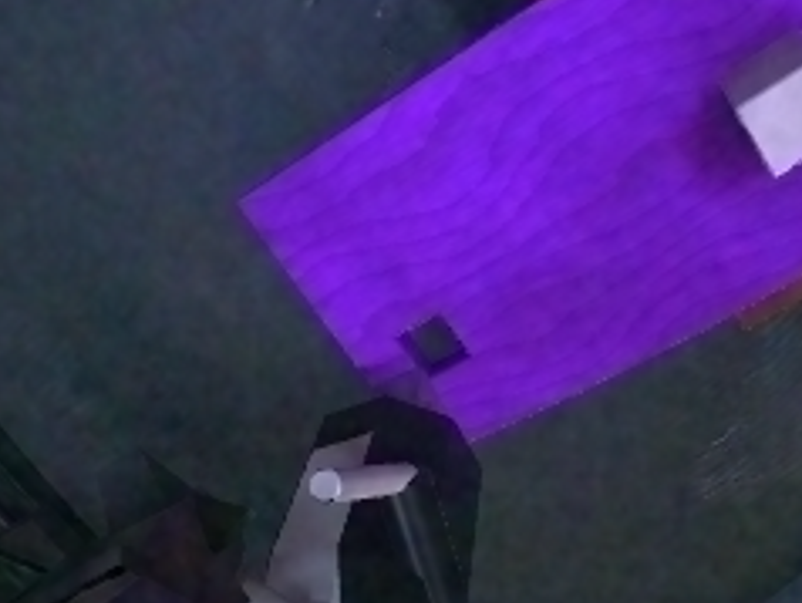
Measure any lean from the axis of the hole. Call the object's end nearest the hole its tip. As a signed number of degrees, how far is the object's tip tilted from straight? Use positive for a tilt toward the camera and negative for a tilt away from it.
-2°

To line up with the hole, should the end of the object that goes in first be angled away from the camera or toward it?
toward

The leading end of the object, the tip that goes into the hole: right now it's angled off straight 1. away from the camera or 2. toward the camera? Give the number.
1

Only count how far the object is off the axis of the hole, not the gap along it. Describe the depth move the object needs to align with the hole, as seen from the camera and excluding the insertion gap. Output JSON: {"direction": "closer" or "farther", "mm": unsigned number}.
{"direction": "farther", "mm": 6.6}

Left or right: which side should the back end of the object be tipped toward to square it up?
Left

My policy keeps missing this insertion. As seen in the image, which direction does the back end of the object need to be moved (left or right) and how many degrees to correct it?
Left, 6 degrees

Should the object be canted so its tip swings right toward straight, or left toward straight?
Right

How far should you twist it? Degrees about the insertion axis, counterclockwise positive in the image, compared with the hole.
+8

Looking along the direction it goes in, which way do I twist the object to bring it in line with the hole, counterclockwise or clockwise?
Twist it 8° counterclockwise.
